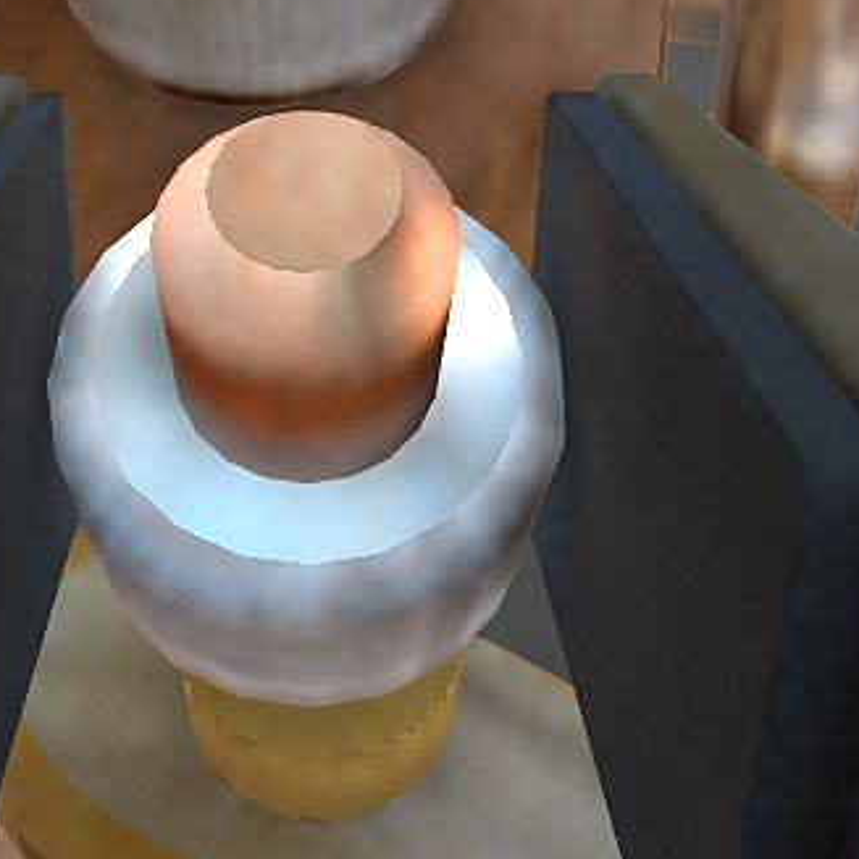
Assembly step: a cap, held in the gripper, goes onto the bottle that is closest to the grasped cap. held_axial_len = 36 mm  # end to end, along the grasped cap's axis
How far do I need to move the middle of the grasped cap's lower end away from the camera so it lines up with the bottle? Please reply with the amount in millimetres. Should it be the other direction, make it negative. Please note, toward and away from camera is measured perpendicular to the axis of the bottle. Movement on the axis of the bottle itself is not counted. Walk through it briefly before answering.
Bottom at (308, 490), bottle at (319, 613)
Gap along the axis ≈ 22.5 mm
Pushed straight on, it lands at (312, 632)
Its miss has a component of 18.3 px nearer to the camera
Scale that way ≈ 10.71 px/mm
Offset = 18.3 / 10.71 = 1.7 mm
=> 1.7

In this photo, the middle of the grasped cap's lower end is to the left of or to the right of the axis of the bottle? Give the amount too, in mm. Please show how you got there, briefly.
Bottom at (308, 490), bottle at (319, 613)
Gap along the axis ≈ 22.5 mm
Pushed straight on, it lands at (312, 632)
Its miss has a component of 6.8 px to the left
Scale that way ≈ 11.85 px/mm
Offset = 6.8 / 11.85 = 0.6 mm
=> Left, 0.6 mm

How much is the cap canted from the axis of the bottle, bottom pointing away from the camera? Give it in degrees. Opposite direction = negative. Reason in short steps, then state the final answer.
Bottom at (308, 490)
30 mm back along its center line: (304, 259)
If it were straight, that would be at (298, 189)
The difference has a component of 65.7 px nearer to the camera
At about 14.18 px/mm, that's 65.7 / 14.18 = 4.6 mm
Its top leans asin(4.6 / 30) = 9° that way, so its bottom points further from the camera
=> 9

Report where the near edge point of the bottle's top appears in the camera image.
(323, 755)

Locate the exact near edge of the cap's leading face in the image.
(313, 707)

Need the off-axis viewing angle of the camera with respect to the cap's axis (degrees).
23°
